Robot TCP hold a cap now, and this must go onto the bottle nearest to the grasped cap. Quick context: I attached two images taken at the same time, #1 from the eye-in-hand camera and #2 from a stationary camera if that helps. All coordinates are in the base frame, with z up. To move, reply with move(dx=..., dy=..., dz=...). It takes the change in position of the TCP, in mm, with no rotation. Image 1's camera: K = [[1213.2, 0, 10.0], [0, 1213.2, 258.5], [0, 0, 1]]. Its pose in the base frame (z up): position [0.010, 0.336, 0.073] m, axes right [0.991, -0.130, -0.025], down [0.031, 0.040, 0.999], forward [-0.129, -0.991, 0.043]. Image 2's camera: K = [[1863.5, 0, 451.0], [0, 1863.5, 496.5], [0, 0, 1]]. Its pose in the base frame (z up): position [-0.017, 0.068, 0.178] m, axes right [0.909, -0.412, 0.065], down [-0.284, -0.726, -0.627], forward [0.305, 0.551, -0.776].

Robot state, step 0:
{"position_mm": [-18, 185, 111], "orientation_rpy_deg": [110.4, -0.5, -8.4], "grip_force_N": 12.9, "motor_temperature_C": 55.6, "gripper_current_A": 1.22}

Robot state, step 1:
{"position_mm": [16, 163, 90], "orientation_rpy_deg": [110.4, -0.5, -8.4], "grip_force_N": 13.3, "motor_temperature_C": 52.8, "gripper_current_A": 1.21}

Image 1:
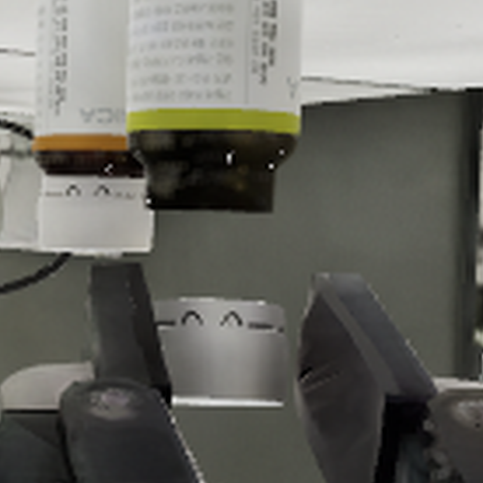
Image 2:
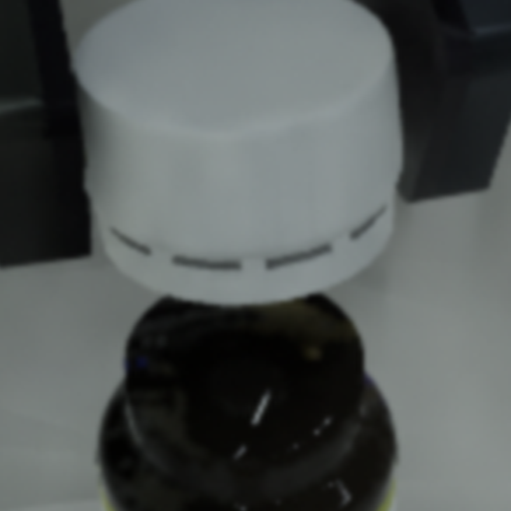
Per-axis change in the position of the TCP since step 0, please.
[34, -22, -21]
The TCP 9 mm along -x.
move(dx=-9, dy=0, dz=0)
